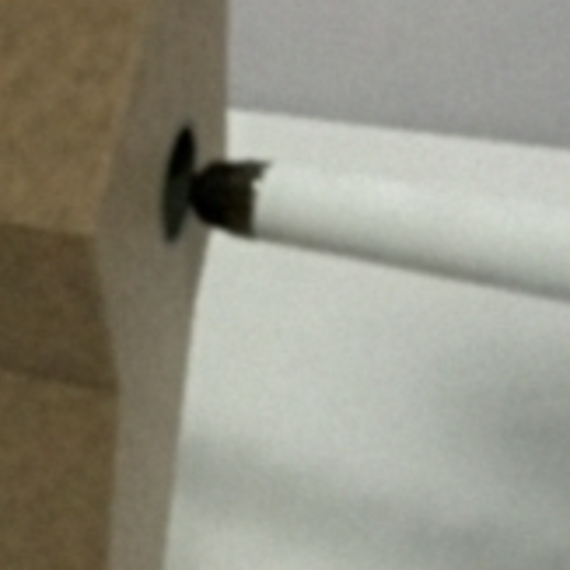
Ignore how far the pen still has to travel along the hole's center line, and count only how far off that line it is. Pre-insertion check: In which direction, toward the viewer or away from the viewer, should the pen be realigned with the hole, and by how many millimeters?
Toward the viewer, 4.4 mm
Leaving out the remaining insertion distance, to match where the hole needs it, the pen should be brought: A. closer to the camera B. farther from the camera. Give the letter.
A
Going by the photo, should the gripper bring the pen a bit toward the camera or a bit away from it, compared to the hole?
A bit toward the camera, 4.4 mm.
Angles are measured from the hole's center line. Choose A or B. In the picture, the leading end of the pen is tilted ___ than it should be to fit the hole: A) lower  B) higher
B
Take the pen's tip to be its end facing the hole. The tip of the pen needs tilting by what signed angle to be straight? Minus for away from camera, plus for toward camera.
+10°
